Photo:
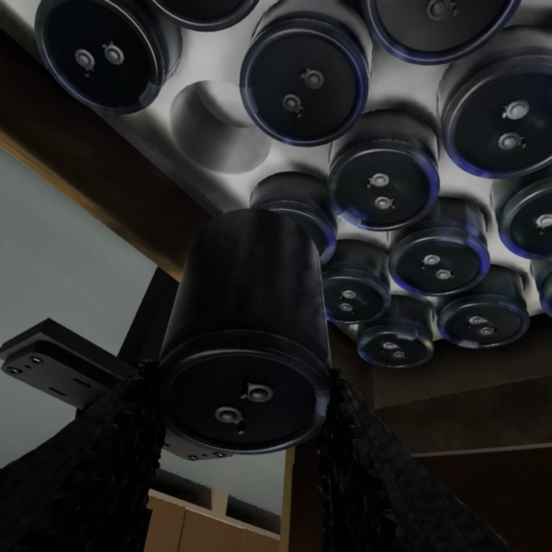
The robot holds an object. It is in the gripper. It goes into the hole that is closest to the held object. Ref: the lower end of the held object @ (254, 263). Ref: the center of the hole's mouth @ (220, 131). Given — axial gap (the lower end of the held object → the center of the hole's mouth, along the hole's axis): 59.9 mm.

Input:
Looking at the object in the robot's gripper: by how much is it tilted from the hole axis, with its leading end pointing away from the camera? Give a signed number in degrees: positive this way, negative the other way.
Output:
15

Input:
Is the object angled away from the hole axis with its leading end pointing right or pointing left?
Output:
left

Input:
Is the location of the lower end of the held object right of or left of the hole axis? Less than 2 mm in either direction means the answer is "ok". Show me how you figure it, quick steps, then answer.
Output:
Leading end at (254, 263), hole at (220, 131)
Gap along the axis ≈ 59.9 mm
Pushed straight in, it lands at (286, 145)
Its miss has a component of 66.7 px right
Scale that way ≈ 2.68 px/mm
Offset = 66.7 / 2.68 = 24.9 mm
=> right

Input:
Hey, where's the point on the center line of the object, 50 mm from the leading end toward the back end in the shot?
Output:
(243, 408)

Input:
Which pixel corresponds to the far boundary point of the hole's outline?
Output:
(209, 170)

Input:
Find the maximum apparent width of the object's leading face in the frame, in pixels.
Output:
131 px

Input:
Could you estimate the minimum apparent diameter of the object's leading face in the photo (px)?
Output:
104 px

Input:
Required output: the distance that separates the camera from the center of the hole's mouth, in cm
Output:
18.0 cm

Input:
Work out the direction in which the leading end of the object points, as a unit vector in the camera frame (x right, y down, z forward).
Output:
[0.01, -0.62, 0.78]
